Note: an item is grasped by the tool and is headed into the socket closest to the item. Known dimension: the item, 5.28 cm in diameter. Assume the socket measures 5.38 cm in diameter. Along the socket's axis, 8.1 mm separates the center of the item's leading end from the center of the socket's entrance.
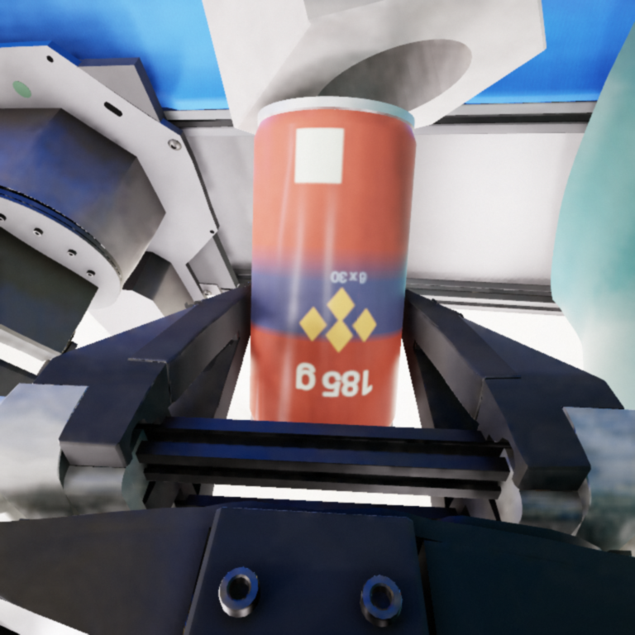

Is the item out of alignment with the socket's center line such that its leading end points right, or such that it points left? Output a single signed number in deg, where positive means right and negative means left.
17
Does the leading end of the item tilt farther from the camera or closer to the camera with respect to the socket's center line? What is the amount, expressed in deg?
4 degrees closer
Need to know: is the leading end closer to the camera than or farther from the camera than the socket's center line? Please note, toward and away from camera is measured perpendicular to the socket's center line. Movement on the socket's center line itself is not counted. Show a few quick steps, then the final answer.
Leading end at (335, 121), socket at (389, 89)
Gap along the axis ≈ 8.1 mm
Pushed straight in, it lands at (329, 97)
Its miss has a component of 12.5 px closer to the camera
Scale that way ≈ 1.26 px/mm
Offset = 12.5 / 1.26 = 9.9 mm
Answer: closer
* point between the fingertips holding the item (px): (327, 297)
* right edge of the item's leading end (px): (414, 121)
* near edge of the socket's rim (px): (386, 49)
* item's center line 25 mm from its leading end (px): (332, 200)
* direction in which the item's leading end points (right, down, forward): [0.04, -0.98, -0.17]
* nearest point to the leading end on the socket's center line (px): (395, 113)
